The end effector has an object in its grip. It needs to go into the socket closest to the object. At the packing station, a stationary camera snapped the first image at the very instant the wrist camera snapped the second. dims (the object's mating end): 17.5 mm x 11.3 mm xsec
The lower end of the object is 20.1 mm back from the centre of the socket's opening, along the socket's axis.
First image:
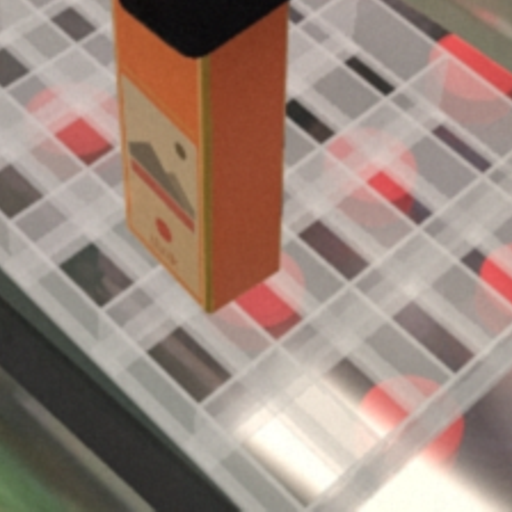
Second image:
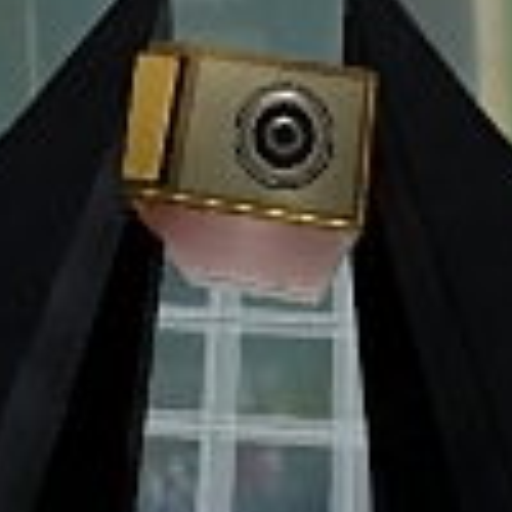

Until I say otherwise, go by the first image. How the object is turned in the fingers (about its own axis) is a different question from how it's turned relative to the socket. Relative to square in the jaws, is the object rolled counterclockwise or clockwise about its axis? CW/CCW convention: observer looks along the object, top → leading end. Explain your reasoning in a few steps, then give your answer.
Across its leading end, its midline runs from (165,272) to (239,227)
Square in the fingers, that would run from (169,276) to (234,223)
So it's rolled about 8° clockwise
=> Clockwise

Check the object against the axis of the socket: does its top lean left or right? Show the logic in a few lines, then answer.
Leading end at (202,249)
30 mm back along its center line: (199,81)
If it were straight, that would be at (210,91)
The difference has a component of 11.3 px left
At about 9.1 px/mm, that's 11.3 / 9.1 = 1.2 mm
Its top leans asin(1.2 / 30) = 2° that way, so its leading end points right
=> Left

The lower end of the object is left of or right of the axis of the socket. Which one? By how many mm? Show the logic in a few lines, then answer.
Leading end at (202,249), socket at (188,327)
Gap along the axis ≈ 20.1 mm
Pushed straight in, it lands at (198,337)
Its miss has a component of 10.3 px right
Scale that way ≈ 7.59 px/mm
Offset = 10.3 / 7.59 = 1.4 mm
=> 1.4 mm right

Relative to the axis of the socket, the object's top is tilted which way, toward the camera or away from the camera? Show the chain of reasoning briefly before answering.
If it were straight, the object would be seen about 35° from end-on
It's seen about 38° from end-on
Its top leans 38 - 35 = 3° away from the camera, so its leading end points toward the camera
=> Away

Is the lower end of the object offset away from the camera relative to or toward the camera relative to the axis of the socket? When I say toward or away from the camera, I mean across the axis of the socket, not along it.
Toward

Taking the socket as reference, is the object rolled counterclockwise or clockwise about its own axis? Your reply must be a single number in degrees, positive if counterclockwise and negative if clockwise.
-6
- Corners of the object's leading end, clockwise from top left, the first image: (124,227), (197,184), (283,271), (209,319)
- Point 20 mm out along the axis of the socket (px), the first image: (192,238)
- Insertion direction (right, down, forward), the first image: [-0.07, 0.68, 0.73]
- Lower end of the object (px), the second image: (259,247)
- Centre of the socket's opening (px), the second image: (283,264)
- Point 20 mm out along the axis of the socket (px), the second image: (275,249)
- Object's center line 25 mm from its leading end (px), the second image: (258,224)
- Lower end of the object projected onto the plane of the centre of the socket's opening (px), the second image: (269,263)

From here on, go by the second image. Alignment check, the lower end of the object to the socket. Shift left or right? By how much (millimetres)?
2.1 mm right

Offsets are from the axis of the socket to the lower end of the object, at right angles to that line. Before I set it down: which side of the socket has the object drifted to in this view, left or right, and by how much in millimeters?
Left, 2.1 millimeters
